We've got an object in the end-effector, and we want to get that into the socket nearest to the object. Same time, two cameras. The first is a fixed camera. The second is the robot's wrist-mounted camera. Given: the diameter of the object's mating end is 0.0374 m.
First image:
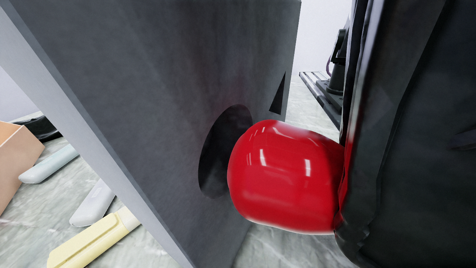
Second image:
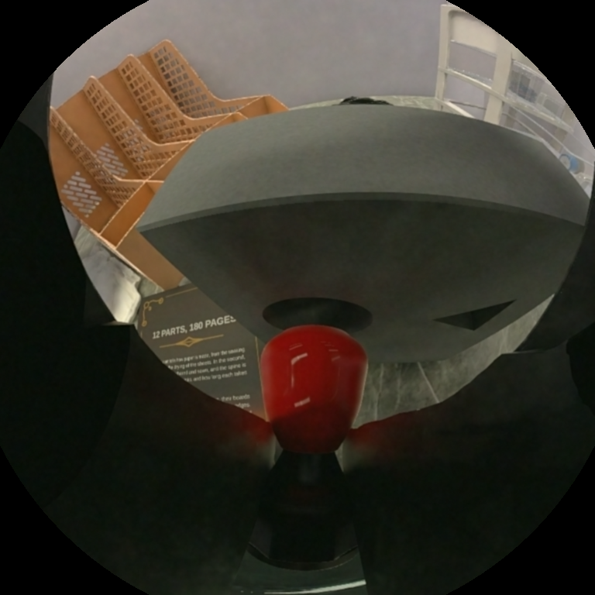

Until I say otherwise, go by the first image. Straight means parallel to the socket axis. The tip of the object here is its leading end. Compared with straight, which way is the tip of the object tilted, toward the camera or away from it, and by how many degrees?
Away from the camera, 3°
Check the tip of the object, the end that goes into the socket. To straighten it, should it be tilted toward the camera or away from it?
Toward the camera
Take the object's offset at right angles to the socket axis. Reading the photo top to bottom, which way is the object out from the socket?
Toward the bottom
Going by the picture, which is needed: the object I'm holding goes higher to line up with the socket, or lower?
higher
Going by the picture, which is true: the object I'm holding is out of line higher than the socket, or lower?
lower
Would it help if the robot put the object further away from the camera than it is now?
No
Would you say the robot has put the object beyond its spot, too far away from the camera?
Yes
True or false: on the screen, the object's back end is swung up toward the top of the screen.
True
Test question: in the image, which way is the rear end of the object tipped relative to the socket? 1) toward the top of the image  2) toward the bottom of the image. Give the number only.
1
